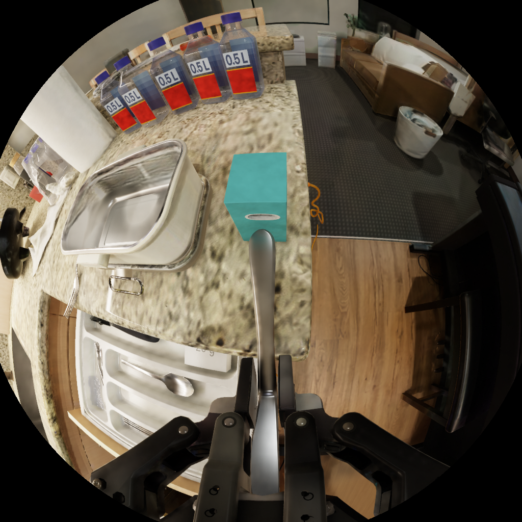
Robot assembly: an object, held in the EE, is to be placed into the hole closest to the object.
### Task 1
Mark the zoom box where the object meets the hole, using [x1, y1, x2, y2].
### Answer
[210, 200, 350, 340]
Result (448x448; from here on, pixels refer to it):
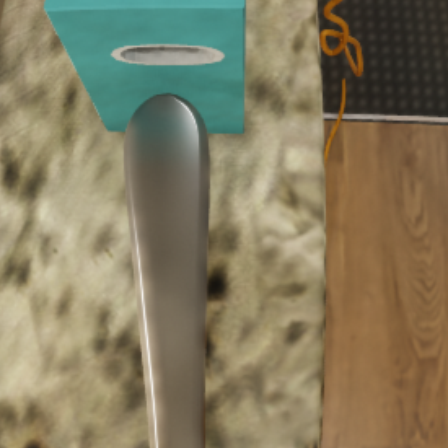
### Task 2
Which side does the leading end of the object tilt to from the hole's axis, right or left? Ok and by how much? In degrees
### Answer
5 degrees left
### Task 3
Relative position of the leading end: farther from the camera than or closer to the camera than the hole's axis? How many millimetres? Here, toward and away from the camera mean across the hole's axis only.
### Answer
8.7 mm farther
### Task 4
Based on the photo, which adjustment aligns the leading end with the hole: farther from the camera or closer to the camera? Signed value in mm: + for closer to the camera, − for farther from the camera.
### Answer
8.7
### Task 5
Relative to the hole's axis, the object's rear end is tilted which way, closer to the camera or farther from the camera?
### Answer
Closer
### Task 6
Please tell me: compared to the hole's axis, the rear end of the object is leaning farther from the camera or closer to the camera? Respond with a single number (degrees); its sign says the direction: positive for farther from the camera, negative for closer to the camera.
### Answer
-9
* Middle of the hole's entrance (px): (167, 55)
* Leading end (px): (164, 94)
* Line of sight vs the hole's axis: 61 degrees
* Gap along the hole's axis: 5.8 mm
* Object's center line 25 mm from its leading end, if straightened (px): (156, 197)
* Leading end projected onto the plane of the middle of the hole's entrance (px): (165, 73)
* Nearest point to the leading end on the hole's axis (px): (165, 78)
